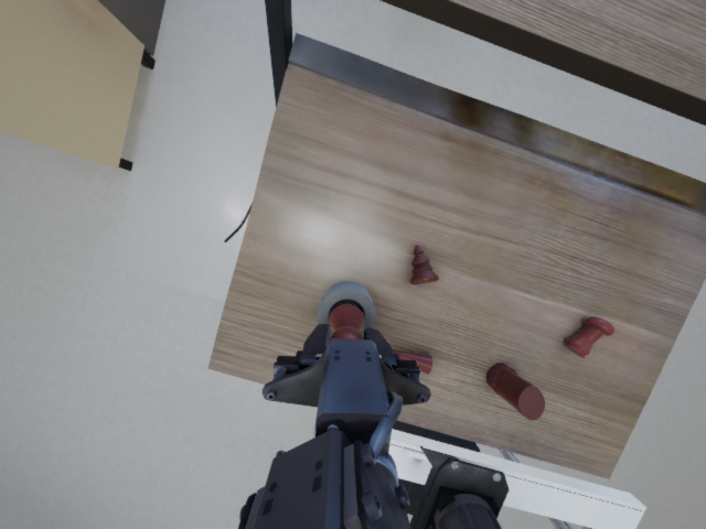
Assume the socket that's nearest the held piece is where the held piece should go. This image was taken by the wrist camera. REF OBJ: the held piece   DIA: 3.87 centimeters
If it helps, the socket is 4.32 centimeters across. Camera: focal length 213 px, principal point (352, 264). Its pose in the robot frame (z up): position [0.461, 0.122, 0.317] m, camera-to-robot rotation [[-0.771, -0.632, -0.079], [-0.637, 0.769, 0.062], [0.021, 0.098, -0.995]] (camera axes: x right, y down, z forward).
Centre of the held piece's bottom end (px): (346, 320)
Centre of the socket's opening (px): (346, 317)
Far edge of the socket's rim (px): (346, 335)
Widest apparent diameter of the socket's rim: 38 px
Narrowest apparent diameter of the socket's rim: 36 px
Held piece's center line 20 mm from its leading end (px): (346, 328)
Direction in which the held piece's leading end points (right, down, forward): [-0.02, -0.16, 0.99]
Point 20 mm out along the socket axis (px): (346, 324)
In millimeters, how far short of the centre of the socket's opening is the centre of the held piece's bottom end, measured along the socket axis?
Unclear at this size: probably 0 to 27 mm. A closer look would settle it.
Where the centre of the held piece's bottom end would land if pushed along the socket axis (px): (346, 317)
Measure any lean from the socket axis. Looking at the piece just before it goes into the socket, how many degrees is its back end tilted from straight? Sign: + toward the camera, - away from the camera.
-4°
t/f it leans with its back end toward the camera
false
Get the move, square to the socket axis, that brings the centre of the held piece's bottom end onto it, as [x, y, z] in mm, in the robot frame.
[-0.1, 0.0, 0.0]
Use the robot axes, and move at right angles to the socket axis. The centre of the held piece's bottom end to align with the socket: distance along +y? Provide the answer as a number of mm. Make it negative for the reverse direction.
0.0
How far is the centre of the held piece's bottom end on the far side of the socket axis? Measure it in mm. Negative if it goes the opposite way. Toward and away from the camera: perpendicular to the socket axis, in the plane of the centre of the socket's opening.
-0.1
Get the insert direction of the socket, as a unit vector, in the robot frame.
[0.00, 0.00, -1.00]
